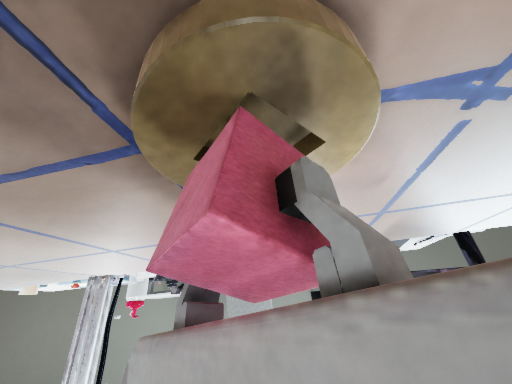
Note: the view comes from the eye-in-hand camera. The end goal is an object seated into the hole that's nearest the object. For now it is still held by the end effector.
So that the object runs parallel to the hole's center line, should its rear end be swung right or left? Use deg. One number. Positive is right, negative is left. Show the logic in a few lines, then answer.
Leading end at (253, 174)
50 mm back along its center line: (243, 255)
If it were straight, that would be at (261, 263)
The difference has a component of 15.8 px left
At about 2.23 px/mm, that's 15.8 / 2.23 = 7.1 mm
Its rear end leans asin(7.1 / 50) = 8° that way, so its leading end points right
Answer: 8

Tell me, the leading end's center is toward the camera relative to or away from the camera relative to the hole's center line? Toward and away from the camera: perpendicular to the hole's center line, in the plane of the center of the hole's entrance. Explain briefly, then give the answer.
Leading end at (253, 174), hole at (258, 150)
Gap along the axis ≈ 19.4 mm
Pushed straight in, it lands at (250, 148)
Its miss has a component of 3.7 px toward the camera
Scale that way ≈ 1.02 px/mm
Offset = 3.7 / 1.02 = 3.6 mm
Answer: Toward

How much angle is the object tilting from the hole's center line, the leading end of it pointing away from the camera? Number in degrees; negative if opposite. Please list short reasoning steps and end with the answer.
If it were straight, the object would be seen about 58° from end-on
It's seen about 44° from end-on
Its rear end leans 58 - 44 = 14° toward the camera, so its leading end points away from the camera
Answer: 14

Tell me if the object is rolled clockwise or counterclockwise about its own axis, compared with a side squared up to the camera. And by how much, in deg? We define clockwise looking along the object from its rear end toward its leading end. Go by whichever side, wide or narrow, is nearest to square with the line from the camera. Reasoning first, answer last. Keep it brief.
Across its leading end, its midline runs from (208, 146) to (289, 196)
Square to the camera, that would run from (202, 167) to (303, 180)
So it's rolled about 32° clockwise
Answer: Clockwise, 32°

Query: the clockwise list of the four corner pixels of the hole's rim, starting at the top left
(249, 90), (327, 141), (263, 184), (191, 159)

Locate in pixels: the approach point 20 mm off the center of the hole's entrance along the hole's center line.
(261, 177)

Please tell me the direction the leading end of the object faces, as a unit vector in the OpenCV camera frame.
[0.08, -0.74, 0.67]

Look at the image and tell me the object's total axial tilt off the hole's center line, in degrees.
17°
